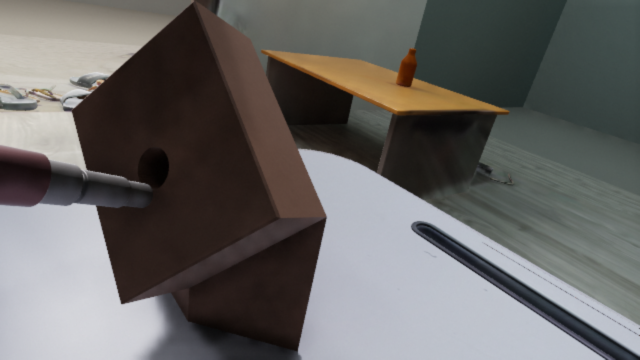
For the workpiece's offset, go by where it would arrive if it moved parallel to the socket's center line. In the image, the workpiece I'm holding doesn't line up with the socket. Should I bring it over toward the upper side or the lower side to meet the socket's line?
upper

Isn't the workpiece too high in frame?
No

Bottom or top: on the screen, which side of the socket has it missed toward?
bottom

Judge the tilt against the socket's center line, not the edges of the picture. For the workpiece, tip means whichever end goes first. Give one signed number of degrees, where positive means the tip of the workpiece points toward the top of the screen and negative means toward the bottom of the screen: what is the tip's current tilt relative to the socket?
-5

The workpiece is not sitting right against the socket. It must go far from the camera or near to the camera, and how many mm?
Far from the camera, by 2.0 mm.
